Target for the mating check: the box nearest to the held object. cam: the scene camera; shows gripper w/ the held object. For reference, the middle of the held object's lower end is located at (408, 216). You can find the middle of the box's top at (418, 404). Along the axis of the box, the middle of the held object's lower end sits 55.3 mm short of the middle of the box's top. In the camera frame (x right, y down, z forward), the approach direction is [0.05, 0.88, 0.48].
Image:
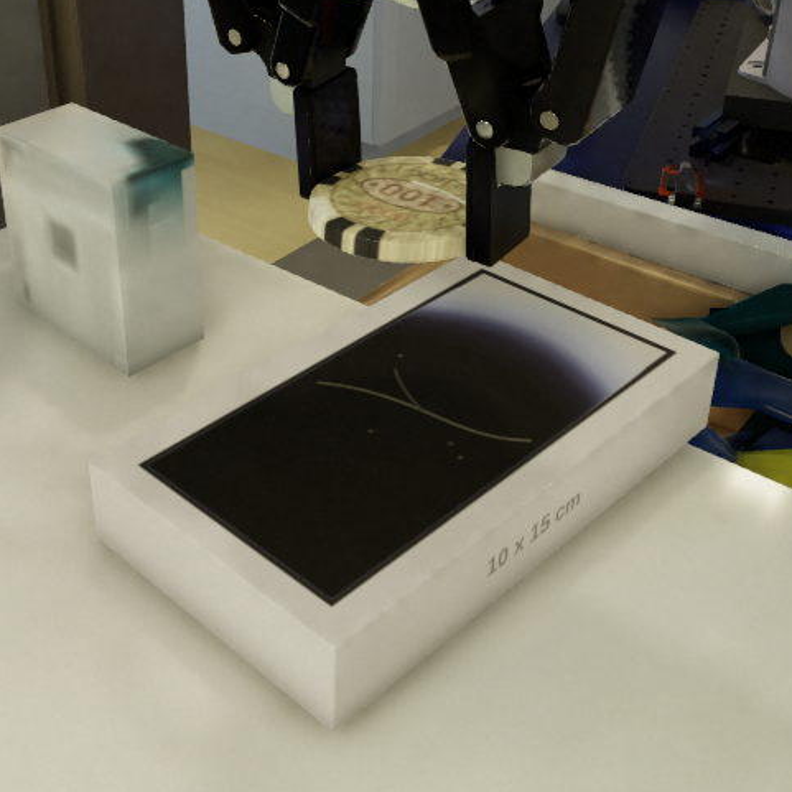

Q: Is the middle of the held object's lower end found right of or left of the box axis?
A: Left

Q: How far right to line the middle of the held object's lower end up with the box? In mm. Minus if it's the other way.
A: 5

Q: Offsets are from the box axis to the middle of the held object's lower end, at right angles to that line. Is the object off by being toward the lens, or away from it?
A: Away from the lens, 16 mm.

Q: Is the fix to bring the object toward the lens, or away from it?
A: Toward the lens, 16 mm.
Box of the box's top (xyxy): [85, 247, 722, 650]
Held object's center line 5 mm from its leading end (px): (408, 201)
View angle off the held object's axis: 64°
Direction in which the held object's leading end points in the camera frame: [0.04, 0.88, 0.46]
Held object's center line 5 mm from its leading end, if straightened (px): (408, 201)
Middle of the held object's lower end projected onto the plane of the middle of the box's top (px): (402, 373)
